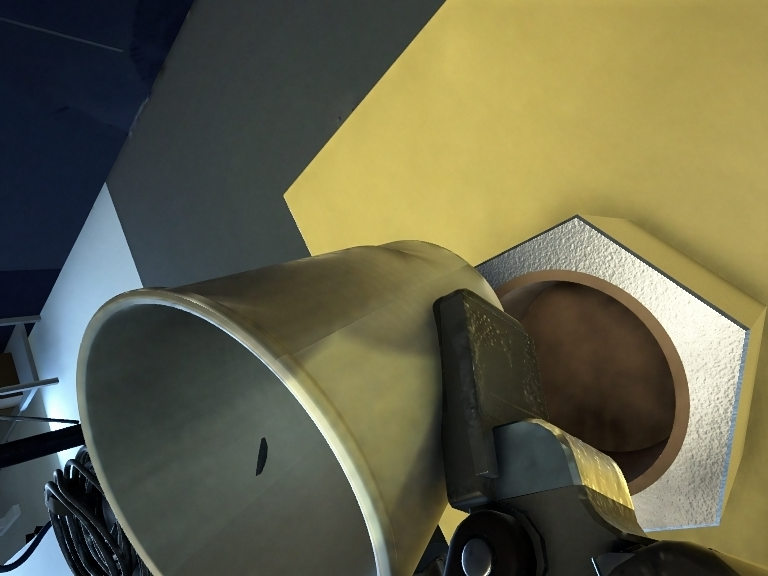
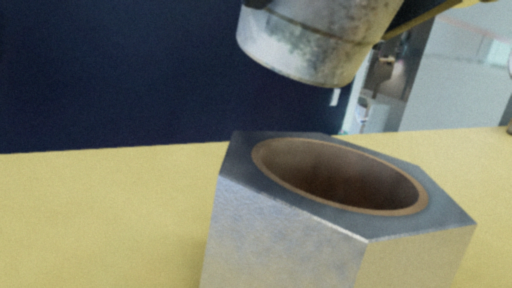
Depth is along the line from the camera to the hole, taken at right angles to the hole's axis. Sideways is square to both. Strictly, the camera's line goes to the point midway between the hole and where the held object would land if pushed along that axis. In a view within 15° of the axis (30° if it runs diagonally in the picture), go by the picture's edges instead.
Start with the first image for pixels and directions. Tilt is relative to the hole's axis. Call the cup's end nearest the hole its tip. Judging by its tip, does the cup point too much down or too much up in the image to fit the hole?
up
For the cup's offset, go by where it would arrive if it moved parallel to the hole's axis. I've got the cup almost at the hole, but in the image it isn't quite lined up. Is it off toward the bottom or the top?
top
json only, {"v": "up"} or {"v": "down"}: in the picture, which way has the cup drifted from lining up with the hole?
{"v": "up"}
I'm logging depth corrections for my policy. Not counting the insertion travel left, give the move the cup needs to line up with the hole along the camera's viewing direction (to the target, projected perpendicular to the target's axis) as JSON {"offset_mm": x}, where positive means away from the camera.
{"offset_mm": -11.9}
